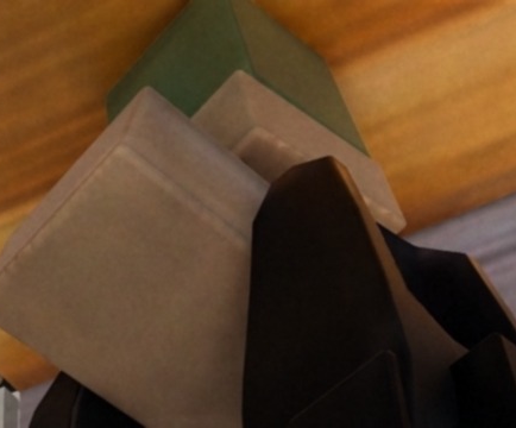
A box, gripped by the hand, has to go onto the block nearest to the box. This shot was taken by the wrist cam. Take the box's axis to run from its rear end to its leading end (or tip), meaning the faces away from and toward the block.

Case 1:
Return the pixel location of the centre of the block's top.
(264, 248)

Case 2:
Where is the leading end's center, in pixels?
(262, 306)

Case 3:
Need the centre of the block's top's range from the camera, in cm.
12.2 cm

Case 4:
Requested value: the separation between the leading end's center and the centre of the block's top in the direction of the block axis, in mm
11.8

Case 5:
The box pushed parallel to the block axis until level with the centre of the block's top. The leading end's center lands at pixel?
(245, 242)

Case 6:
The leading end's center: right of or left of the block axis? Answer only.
left

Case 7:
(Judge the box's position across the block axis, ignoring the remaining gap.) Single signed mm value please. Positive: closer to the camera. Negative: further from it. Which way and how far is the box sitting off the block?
2.0

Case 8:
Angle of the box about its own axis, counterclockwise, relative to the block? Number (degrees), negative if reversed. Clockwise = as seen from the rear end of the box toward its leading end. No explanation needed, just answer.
1

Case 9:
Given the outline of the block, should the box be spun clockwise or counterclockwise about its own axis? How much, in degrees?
1° clockwise

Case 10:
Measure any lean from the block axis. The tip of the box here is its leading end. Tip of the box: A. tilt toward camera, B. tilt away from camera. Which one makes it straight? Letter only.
A
